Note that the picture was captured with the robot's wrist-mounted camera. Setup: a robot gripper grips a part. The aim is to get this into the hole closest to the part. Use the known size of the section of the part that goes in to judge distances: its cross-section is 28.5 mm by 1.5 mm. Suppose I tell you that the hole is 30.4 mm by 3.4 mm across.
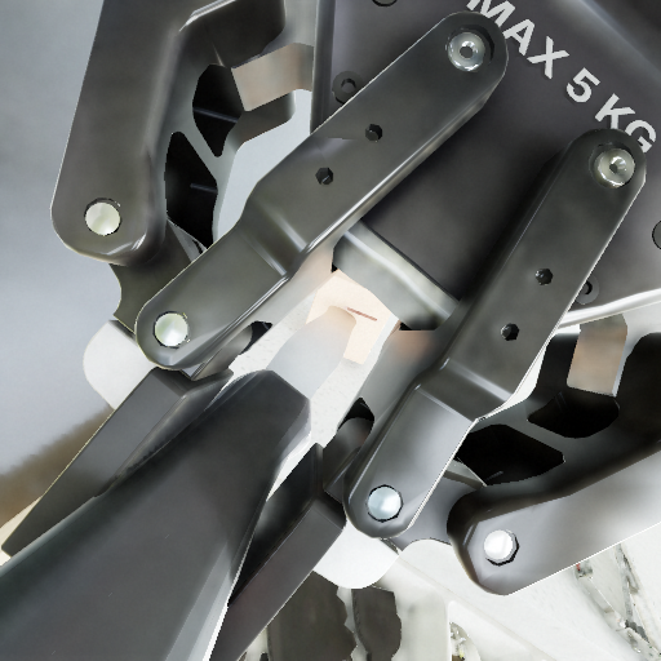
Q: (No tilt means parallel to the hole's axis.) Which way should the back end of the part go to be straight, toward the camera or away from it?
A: Away from the camera, by 14°.

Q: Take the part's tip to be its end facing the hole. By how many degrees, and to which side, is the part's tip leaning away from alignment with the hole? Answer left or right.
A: 3 degrees, right

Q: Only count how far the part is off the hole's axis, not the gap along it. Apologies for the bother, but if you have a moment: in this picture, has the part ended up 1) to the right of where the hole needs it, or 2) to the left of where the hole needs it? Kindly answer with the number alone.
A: 2

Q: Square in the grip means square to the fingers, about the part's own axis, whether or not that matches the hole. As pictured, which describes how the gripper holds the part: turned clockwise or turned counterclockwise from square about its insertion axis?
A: It's held turned counterclockwise from square.

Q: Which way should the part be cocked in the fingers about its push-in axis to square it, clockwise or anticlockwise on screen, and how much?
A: clockwise, 8°

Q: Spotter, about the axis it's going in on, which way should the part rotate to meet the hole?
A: Counterclockwise

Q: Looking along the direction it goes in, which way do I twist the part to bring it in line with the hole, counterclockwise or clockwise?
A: Twist it 8° counterclockwise.

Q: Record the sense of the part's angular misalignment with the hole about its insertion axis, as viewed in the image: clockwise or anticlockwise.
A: clockwise
